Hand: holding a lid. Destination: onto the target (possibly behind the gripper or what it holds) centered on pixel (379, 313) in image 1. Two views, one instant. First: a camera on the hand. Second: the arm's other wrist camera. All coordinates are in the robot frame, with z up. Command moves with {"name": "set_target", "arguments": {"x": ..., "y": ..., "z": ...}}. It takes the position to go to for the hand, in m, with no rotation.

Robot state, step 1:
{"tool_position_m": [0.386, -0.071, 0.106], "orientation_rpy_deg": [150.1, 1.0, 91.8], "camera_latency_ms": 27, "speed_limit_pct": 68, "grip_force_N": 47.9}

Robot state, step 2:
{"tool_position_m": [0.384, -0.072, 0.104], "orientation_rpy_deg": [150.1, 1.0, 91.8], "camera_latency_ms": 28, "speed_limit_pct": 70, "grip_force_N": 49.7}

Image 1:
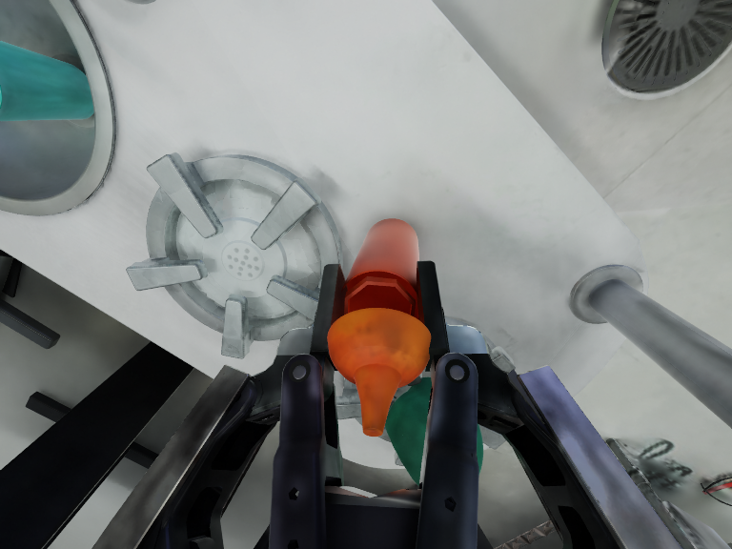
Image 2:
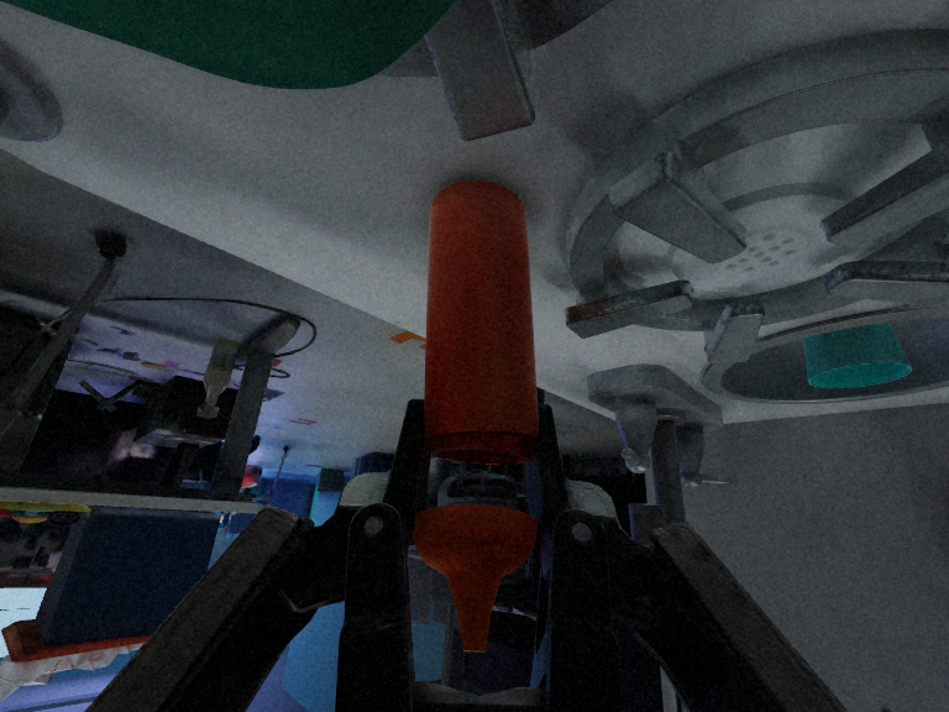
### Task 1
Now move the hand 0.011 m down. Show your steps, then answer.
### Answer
Now at [0.384, -0.072, 0.104]
Move by [0.000, 0.000, -0.011]
x: 0.384 + 0.000 = 0.384
y: -0.072 + 0.000 = -0.072
z: 0.104 - 0.011 = 0.093
Final answer: {"name": "set_target", "arguments": {"x": 0.384, "y": -0.072, "z": 0.093}}
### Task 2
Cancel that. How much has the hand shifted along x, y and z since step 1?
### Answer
[-0.002, -0.001, -0.002]
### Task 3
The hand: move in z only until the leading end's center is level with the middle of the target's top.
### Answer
{"name": "set_target", "arguments": {"x": 0.384, "y": -0.072, "z": 0.086}}
